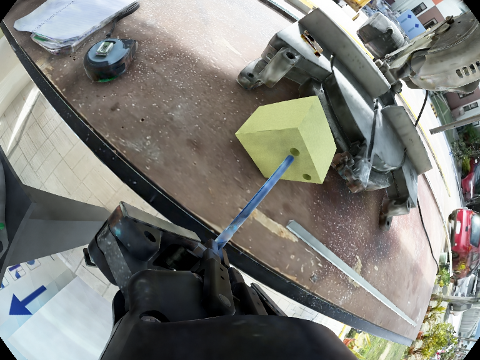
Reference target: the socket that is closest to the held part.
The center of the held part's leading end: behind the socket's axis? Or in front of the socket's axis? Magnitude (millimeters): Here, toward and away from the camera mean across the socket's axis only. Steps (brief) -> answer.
Leading end at (291, 157), socket at (294, 152)
Gap along the axis ≈ 3.2 mm
Pushed straight in, it lands at (292, 155)
Its miss has a component of 3.6 px away from the viewer
Scale that way ≈ 0.59 px/mm
Offset = 3.6 / 0.59 = 6.1 mm
Final answer: Behind, 6.1 mm

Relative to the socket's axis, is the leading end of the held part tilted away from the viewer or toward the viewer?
Toward

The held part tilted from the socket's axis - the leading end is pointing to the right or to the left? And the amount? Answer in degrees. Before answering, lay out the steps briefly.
Leading end at (291, 157)
50 mm back along its center line: (262, 192)
If it were straight, that would be at (268, 195)
The difference has a component of 6.7 px to the left
At about 1.08 px/mm, that's 6.7 / 1.08 = 6.2 mm
Its rear end leans asin(6.2 / 50) = 7° that way, so its leading end points to the right
Final answer: Right, 7 degrees

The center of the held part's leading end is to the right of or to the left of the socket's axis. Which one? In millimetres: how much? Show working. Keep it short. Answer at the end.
Leading end at (291, 157), socket at (294, 152)
Gap along the axis ≈ 3.2 mm
Pushed straight in, it lands at (292, 155)
Its miss has a component of 0.2 px to the left
Scale that way ≈ 0.97 px/mm
Offset = 0.2 / 0.97 = 0.2 mm
Final answer: Left, 0.2 mm

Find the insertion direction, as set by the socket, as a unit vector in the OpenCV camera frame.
[0.54, -0.75, 0.38]

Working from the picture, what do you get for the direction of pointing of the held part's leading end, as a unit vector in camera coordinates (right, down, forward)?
[0.64, -0.70, 0.32]

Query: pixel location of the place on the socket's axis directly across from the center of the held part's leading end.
(293, 154)
